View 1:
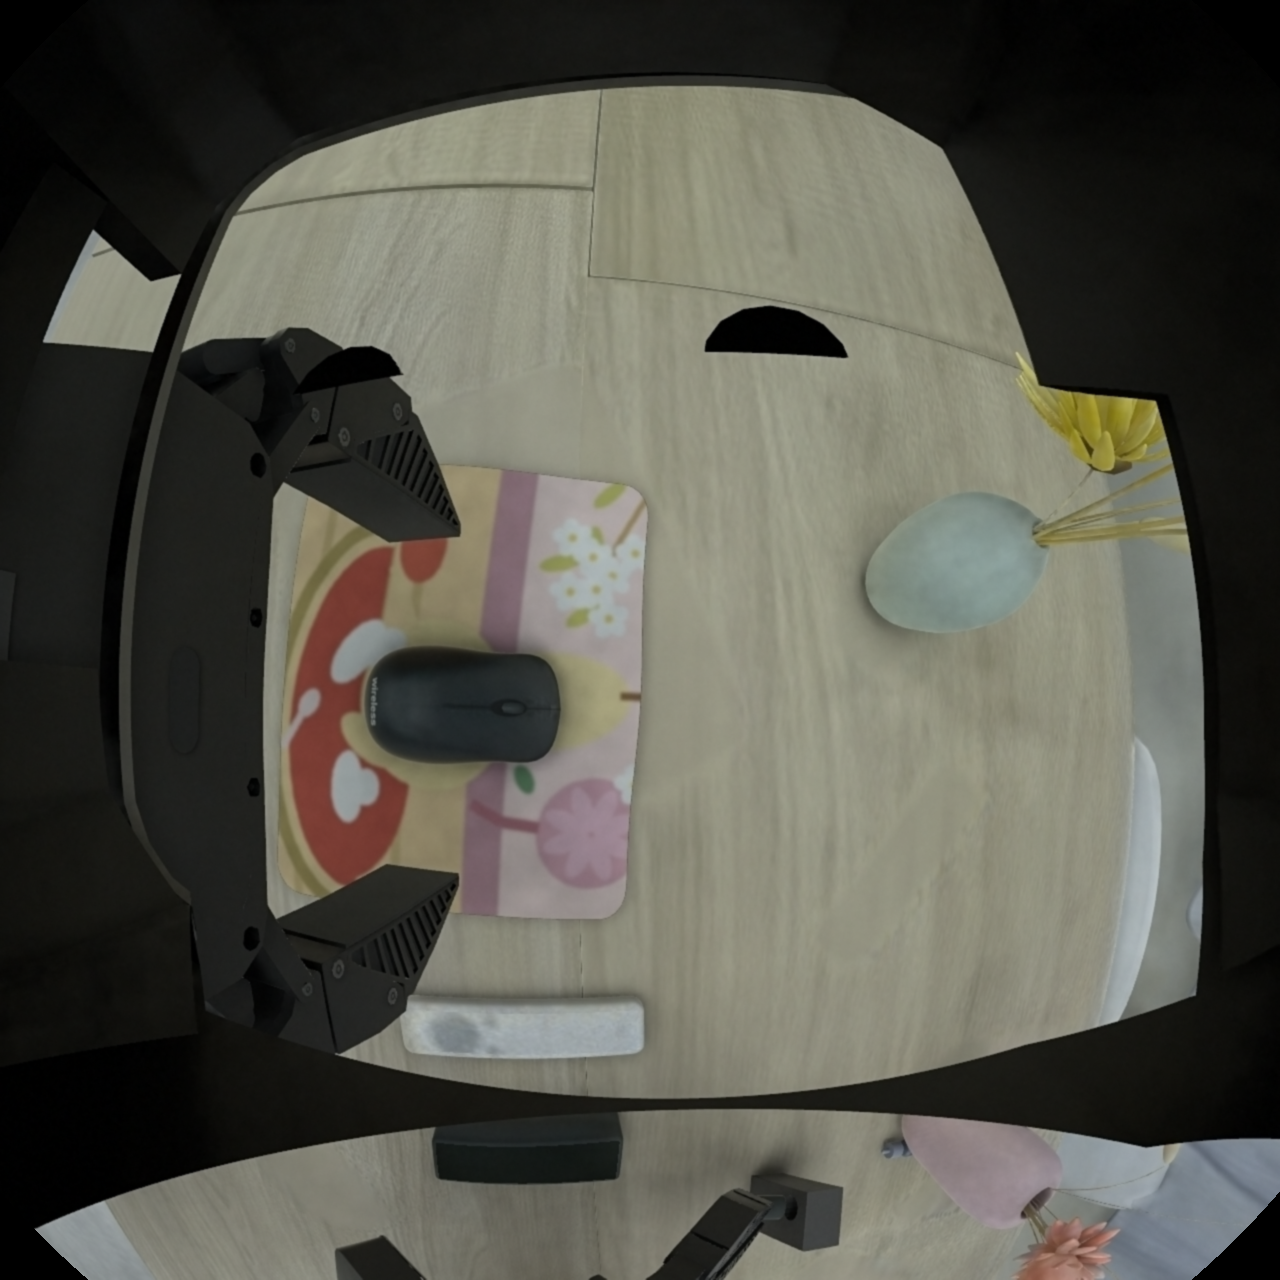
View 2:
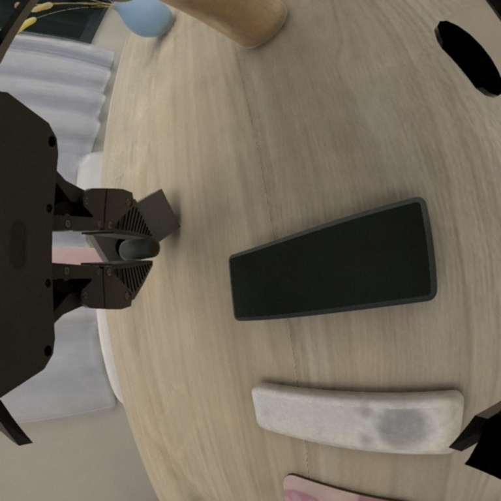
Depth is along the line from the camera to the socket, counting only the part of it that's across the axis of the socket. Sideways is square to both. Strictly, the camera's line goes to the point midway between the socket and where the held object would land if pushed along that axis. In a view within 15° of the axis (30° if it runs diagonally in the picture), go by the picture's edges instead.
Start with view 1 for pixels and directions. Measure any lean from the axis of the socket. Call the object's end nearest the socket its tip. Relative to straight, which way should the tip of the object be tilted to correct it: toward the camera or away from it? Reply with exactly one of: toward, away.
away
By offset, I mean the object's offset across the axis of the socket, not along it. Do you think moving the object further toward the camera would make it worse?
Yes
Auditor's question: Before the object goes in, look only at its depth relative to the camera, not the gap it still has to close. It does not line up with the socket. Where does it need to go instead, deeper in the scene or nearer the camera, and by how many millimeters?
Deeper in the scene, 2.4 mm
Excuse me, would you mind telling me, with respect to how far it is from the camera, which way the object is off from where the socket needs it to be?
Too near the camera
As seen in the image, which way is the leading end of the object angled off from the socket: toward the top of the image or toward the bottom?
bottom
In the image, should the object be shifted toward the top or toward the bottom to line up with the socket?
Toward the bottom
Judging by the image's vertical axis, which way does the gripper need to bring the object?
Down
